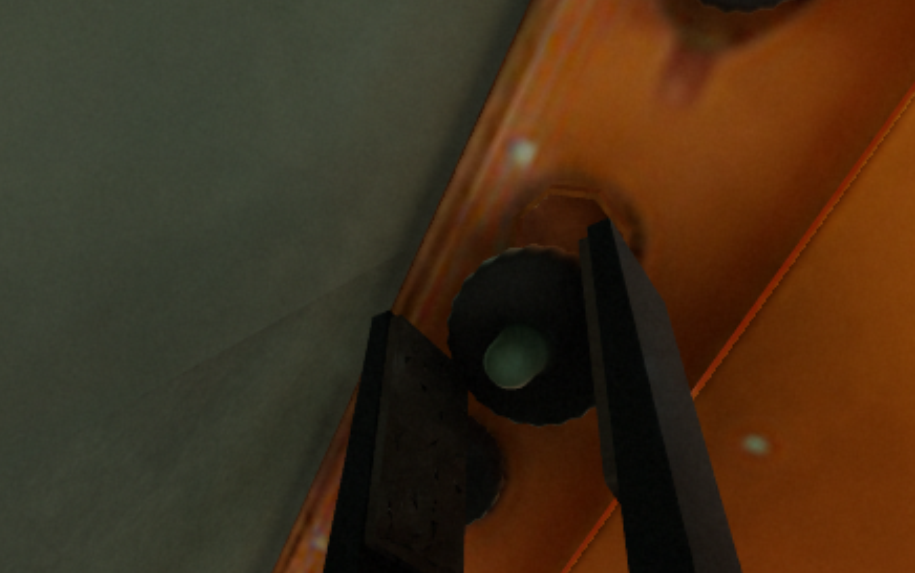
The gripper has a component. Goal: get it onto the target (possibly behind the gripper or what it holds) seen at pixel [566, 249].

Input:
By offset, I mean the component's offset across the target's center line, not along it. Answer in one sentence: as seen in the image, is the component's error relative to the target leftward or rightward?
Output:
Its error is rightward.
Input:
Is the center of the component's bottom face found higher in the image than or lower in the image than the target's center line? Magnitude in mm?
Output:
lower, 9 mm
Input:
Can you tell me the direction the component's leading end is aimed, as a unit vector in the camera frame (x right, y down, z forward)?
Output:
[0.35, -0.25, 0.90]
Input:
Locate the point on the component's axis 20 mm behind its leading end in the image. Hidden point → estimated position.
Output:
(512, 360)
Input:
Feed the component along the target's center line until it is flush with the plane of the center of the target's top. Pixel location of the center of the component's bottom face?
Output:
(572, 286)
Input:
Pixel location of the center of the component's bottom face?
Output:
(542, 330)
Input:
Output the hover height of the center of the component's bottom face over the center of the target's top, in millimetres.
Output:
33 mm
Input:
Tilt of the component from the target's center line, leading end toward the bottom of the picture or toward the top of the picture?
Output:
down
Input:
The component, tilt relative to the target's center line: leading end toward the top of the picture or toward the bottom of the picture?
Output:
down
